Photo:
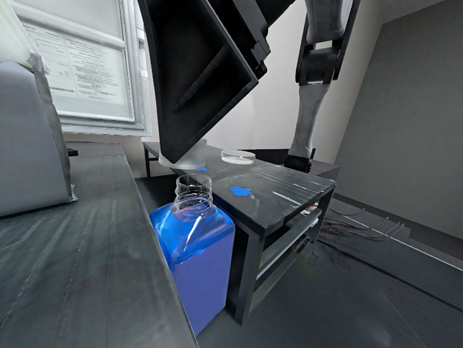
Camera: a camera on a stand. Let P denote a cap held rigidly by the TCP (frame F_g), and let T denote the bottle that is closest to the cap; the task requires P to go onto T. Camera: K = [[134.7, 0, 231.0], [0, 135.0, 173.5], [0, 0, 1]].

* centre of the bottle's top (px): [194, 179]
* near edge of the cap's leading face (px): [182, 169]
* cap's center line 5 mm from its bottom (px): [183, 158]
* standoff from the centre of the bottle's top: 15.2 mm
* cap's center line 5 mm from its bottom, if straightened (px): [183, 158]
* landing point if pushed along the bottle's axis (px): [183, 178]
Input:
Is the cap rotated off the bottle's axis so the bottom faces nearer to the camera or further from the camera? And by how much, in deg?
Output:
0 degrees
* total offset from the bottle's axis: 10.8 mm
